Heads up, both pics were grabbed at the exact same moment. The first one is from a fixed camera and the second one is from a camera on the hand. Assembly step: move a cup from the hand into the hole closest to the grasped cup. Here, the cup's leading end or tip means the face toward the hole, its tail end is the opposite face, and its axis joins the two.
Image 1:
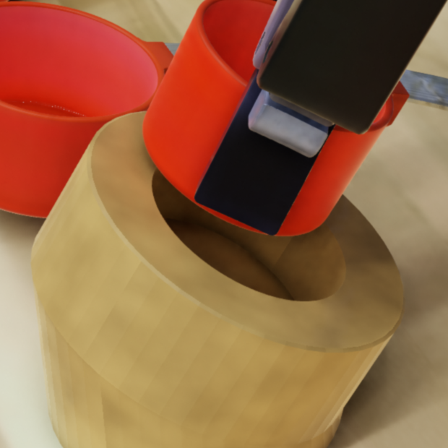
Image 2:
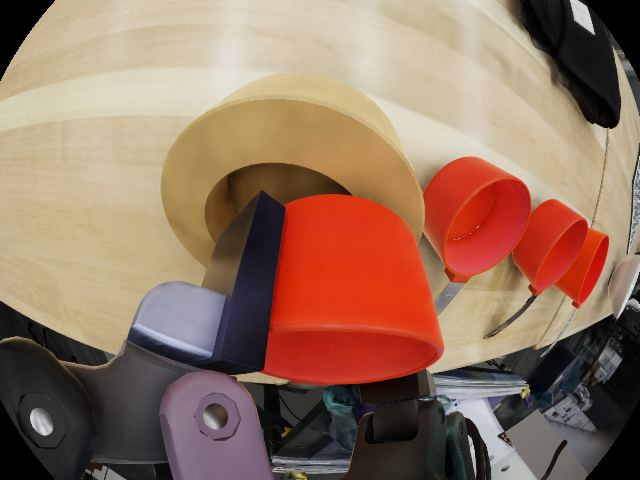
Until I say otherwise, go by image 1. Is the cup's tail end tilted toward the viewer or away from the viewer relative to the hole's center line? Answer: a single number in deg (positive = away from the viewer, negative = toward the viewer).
0.8
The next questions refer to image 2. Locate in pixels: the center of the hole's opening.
[283, 236]
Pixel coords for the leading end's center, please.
[334, 254]
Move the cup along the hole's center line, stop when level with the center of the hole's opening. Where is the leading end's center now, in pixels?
[334, 249]
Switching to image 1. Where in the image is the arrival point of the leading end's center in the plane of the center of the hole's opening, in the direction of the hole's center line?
[227, 180]
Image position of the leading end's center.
[231, 173]
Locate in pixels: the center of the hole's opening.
[249, 225]
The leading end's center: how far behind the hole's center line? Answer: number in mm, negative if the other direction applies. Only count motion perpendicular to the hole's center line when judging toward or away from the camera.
13.1
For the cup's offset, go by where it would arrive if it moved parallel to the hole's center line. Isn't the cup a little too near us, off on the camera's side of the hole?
No
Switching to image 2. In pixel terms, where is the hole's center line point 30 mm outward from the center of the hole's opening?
[263, 326]
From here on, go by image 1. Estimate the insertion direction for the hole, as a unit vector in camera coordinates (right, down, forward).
[-0.47, 0.74, 0.48]
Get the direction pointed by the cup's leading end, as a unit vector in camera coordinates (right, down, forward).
[-0.45, 0.76, 0.47]
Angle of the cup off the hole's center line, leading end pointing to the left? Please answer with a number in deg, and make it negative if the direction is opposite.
-1.3
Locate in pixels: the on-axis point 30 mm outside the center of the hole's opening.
[308, 131]
